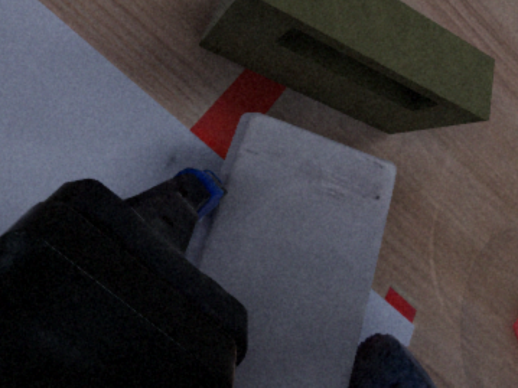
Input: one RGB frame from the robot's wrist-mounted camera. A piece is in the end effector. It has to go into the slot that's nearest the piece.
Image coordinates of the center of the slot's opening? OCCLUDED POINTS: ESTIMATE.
(359, 74)
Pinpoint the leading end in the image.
(324, 137)
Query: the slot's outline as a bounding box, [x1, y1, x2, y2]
[273, 27, 441, 111]
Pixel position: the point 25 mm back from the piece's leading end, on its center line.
(303, 208)
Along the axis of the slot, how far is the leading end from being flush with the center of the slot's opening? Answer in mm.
25.1 mm
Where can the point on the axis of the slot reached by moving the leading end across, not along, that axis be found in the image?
(343, 137)
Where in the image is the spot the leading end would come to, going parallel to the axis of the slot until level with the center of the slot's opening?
(342, 77)
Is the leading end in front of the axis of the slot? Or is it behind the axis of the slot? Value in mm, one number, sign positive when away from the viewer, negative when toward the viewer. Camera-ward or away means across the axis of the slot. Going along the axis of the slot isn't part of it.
7.4
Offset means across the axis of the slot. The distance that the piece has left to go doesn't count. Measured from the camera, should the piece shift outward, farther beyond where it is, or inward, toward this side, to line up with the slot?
Inward
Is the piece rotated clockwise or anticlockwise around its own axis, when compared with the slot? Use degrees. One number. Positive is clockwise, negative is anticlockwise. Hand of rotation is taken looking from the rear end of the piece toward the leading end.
0
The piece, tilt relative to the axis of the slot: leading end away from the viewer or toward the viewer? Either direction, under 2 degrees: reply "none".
Toward
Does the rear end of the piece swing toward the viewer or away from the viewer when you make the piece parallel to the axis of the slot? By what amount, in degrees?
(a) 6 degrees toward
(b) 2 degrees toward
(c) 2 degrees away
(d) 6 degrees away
a
